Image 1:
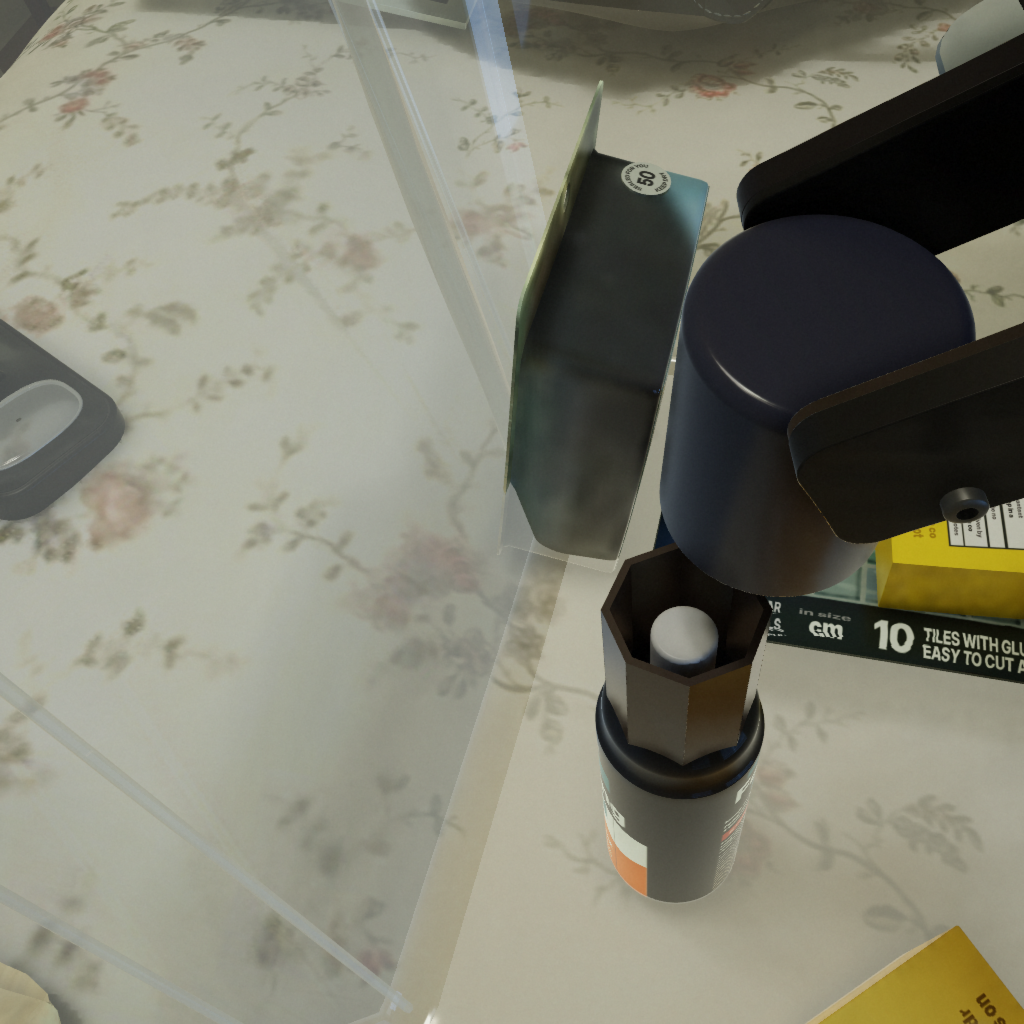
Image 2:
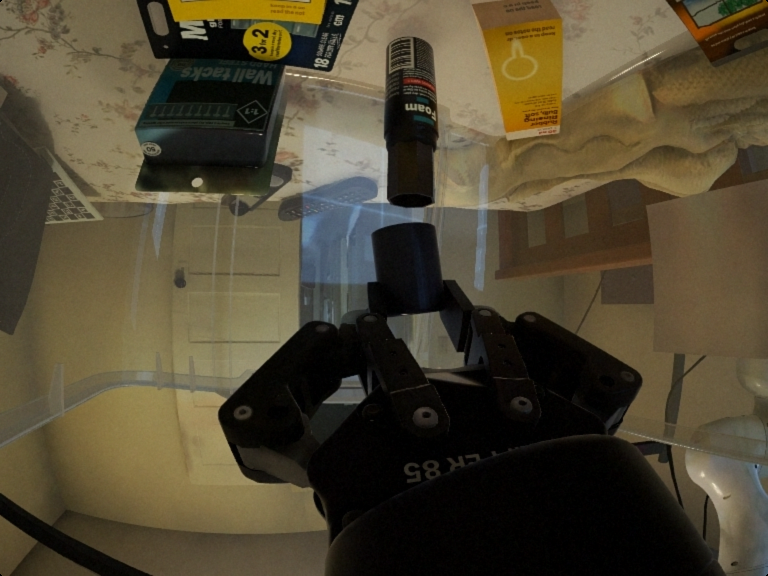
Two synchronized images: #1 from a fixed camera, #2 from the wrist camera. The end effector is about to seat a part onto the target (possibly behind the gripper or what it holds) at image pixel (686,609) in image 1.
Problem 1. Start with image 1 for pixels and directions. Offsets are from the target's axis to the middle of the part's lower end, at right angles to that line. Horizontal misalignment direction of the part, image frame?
right
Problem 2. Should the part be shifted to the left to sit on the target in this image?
Yes
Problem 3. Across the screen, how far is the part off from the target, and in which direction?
11.2 mm to the right
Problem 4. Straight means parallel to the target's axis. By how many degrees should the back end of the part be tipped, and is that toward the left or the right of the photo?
3.6°, toward the left.
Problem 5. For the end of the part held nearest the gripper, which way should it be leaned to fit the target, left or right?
left
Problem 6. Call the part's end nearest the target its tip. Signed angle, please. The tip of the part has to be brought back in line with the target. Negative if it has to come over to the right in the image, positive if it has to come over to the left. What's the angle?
-3.6°
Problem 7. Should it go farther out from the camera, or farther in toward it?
Farther in toward the camera, 9.4 mm.
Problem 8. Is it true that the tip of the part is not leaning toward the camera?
Yes
